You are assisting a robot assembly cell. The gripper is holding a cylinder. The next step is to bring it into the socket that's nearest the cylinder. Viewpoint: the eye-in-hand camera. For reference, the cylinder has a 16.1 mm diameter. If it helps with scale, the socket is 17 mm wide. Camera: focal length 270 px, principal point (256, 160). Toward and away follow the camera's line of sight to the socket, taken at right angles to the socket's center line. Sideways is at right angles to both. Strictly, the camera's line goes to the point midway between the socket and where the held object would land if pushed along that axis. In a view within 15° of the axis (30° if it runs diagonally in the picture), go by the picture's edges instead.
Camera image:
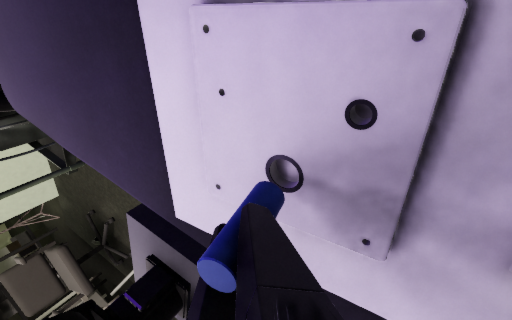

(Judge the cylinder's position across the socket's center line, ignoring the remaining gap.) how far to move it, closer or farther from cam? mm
closer, 3.1 mm
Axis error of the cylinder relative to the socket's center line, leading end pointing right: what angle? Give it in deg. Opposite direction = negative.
-7
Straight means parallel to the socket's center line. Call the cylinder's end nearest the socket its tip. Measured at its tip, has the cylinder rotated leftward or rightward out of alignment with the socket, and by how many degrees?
Leftward, 7°
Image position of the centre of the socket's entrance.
(283, 174)
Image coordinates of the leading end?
(269, 194)
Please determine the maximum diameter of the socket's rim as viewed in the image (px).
33 px
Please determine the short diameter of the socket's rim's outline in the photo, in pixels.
26 px
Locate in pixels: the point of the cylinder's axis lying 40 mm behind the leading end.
(229, 256)
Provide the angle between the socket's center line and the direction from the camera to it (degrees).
39°
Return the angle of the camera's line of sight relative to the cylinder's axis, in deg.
42°
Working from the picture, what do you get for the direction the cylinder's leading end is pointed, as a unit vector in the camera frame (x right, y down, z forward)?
[0.40, -0.46, 0.79]
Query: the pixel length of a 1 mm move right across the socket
1.9
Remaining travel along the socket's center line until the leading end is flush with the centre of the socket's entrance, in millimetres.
15.3 mm
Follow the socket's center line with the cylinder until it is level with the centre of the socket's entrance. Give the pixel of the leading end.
(283, 180)
